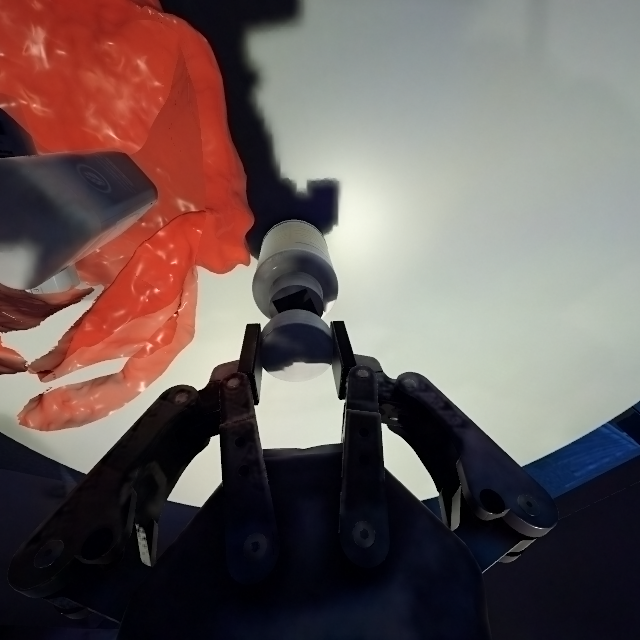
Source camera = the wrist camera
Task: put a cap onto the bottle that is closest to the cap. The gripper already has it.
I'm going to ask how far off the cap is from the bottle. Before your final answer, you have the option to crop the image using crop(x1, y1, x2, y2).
crop(240, 260, 380, 400)
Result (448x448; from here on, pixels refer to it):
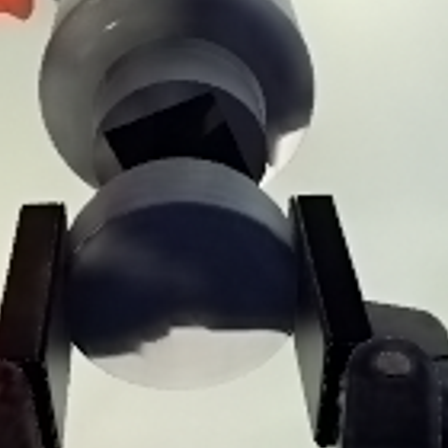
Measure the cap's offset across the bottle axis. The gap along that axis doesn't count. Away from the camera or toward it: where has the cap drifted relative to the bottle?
Away from it
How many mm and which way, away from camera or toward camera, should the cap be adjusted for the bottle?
10 mm toward the camera.
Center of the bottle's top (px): (180, 158)
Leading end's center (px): (180, 246)
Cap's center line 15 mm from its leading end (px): (182, 301)
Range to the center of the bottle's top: 16.4 cm
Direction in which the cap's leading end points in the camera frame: [-0.09, -0.55, 0.83]
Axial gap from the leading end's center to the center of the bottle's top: 13 mm
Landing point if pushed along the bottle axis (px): (179, 203)
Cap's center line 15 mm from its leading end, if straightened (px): (182, 302)
